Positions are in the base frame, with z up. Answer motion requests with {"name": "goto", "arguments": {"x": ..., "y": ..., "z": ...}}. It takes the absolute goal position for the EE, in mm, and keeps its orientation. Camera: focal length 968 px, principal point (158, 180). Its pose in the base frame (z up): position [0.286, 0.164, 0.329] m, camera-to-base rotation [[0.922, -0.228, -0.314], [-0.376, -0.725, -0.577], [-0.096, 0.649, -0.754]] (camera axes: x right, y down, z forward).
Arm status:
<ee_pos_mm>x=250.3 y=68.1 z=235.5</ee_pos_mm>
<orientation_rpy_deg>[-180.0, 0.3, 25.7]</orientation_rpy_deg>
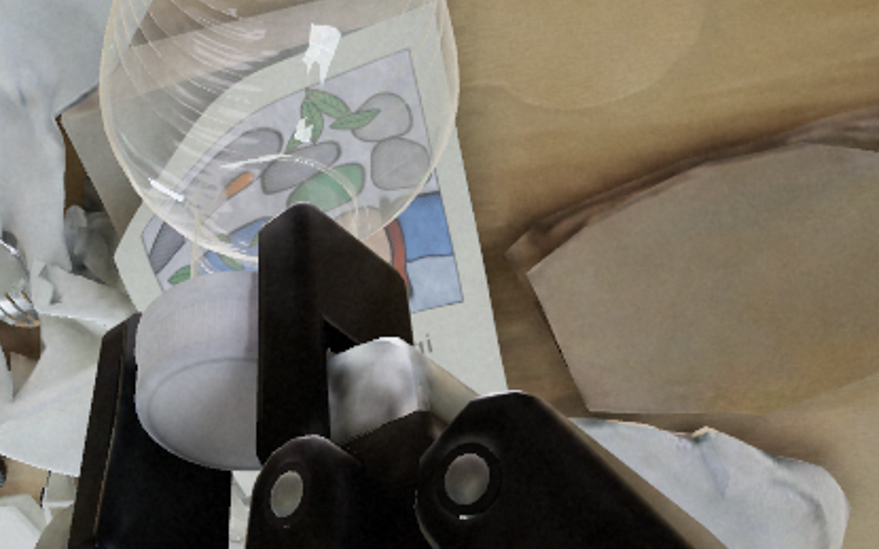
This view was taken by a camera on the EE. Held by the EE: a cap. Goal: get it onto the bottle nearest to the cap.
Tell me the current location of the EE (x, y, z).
x=250.3 y=68.1 z=235.5
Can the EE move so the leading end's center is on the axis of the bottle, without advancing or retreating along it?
{"name": "goto", "arguments": {"x": 255.3, "y": 69.2, "z": 235.5}}
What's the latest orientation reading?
[-180.0, 0.3, 25.7]
